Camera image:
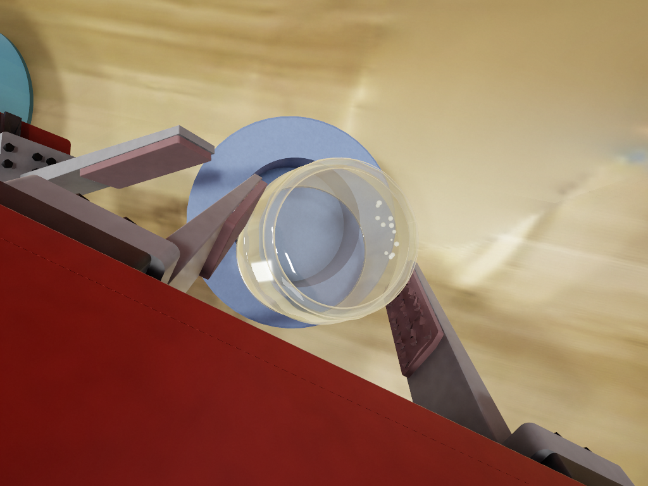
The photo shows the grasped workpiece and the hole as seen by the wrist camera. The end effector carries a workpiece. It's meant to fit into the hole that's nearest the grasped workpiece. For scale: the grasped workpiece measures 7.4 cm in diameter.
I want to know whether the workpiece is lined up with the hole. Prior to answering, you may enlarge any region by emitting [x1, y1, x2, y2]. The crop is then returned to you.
[140, 40, 510, 410]
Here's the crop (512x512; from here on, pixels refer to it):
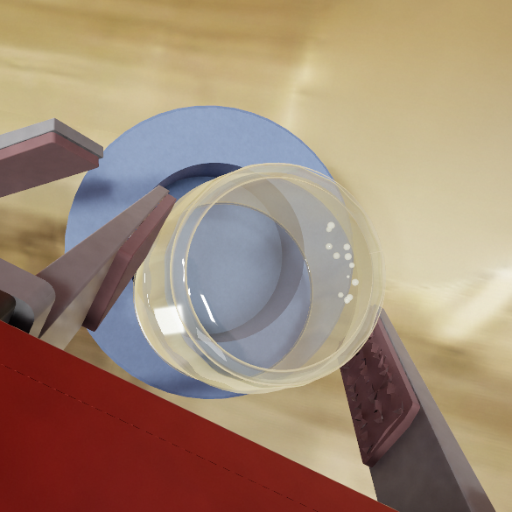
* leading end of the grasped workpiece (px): (226, 291)
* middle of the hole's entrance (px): (220, 252)
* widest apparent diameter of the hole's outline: 180 px
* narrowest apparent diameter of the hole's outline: 175 px
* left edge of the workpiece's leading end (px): (132, 292)
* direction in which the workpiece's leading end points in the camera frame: [-0.23, 0.08, 0.97]
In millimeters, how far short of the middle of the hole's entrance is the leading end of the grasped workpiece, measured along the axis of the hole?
Unclear from nearly end-on: probably 0 to 13 mm. A side view would settle it.
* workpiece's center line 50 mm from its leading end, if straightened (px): (259, 296)
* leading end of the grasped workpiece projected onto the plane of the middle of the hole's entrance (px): (221, 290)
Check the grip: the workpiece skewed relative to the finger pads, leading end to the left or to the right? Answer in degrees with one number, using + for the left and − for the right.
1
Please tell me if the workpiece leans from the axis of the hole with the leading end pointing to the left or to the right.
right
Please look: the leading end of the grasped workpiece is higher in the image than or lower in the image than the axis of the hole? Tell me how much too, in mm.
lower, 16.1 mm
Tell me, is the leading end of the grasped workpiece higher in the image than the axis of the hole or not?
no
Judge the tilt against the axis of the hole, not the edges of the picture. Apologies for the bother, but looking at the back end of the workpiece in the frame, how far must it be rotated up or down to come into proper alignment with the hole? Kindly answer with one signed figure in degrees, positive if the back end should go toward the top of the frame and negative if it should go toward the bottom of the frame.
-5°
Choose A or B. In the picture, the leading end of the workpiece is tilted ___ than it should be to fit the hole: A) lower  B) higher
A
